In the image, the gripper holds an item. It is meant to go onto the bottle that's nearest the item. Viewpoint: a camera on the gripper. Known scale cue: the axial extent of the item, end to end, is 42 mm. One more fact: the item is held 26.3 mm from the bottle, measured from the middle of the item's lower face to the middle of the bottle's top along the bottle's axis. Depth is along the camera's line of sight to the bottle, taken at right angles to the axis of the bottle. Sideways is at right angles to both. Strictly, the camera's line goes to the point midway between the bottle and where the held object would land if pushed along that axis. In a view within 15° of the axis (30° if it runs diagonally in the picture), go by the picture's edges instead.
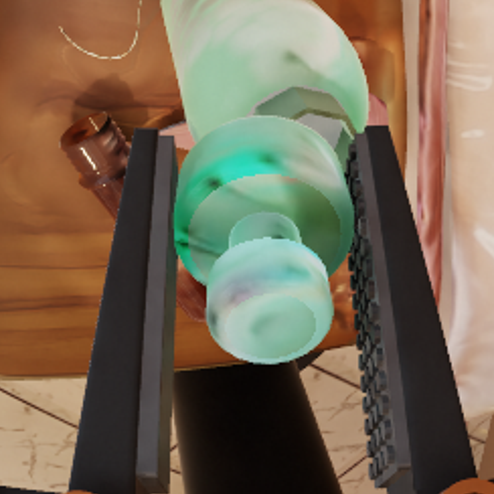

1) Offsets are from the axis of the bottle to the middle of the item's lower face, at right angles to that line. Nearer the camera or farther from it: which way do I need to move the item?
Farther from it.

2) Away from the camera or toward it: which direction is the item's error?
Toward the camera.

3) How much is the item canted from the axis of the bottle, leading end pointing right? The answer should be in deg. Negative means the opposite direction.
9
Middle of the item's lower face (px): (260, 188)
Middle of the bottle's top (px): (310, 159)
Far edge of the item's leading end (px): (291, 249)
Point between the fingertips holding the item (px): (261, 166)
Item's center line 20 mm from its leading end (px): (264, 245)
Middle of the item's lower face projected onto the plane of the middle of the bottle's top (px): (239, 134)
